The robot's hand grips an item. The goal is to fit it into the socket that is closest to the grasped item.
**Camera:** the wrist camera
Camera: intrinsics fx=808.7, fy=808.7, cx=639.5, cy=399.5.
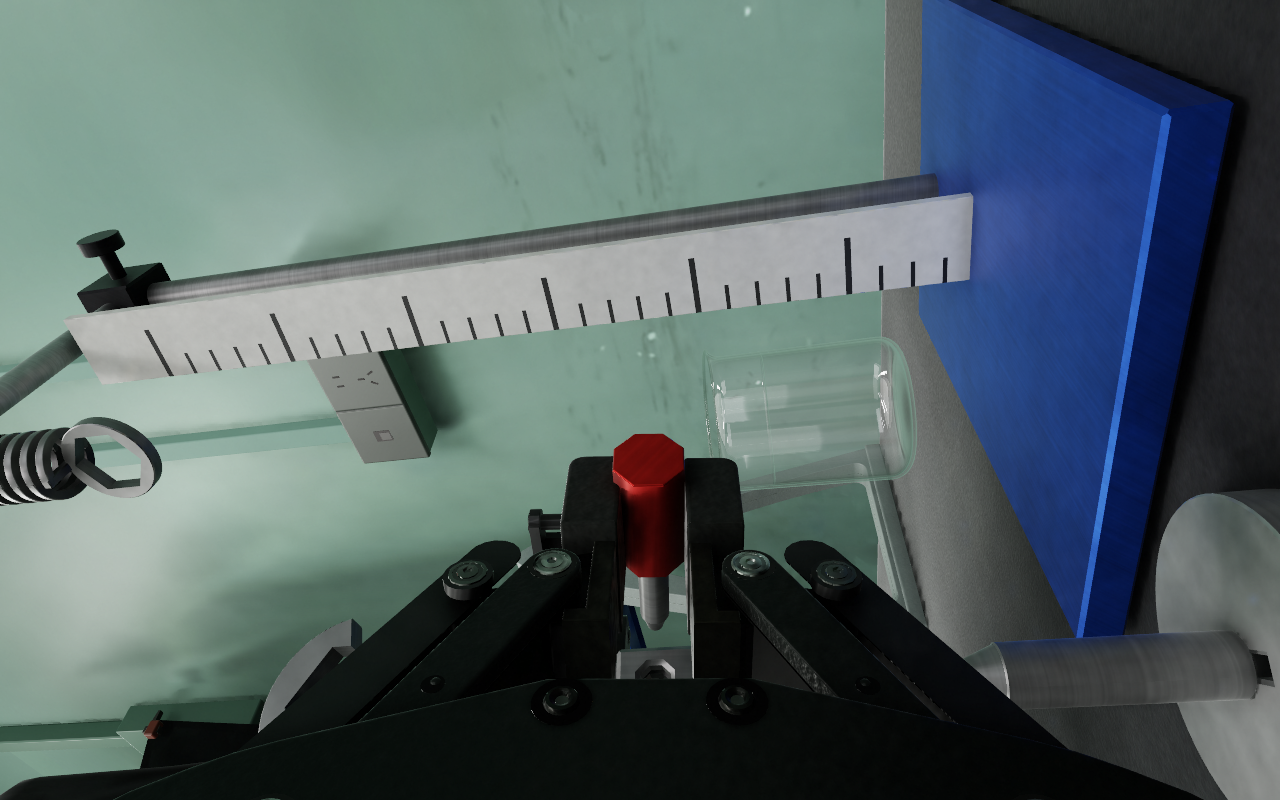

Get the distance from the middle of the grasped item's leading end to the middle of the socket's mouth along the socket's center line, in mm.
3.3 mm
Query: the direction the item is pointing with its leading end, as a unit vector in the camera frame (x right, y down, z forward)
[0.03, 0.72, 0.69]
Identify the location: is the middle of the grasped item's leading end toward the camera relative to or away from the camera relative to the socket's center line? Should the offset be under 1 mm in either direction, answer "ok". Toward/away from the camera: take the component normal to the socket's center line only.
Away
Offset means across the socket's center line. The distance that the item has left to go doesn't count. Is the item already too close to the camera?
No
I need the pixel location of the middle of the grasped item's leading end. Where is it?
[655, 624]
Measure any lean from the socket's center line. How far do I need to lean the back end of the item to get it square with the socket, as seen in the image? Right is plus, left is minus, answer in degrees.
-9°
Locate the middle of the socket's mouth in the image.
[654, 679]
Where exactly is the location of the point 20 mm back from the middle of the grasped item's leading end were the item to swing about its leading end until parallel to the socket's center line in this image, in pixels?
[637, 572]
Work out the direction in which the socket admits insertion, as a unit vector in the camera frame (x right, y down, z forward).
[0.15, 0.62, 0.77]
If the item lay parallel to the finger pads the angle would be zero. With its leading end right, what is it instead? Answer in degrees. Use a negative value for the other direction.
0
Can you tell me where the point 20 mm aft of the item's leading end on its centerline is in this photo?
[652, 558]
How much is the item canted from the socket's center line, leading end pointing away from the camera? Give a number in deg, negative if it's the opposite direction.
-5
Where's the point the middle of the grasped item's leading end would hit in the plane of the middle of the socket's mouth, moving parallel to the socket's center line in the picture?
[658, 632]
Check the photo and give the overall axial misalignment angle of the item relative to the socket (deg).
10 deg
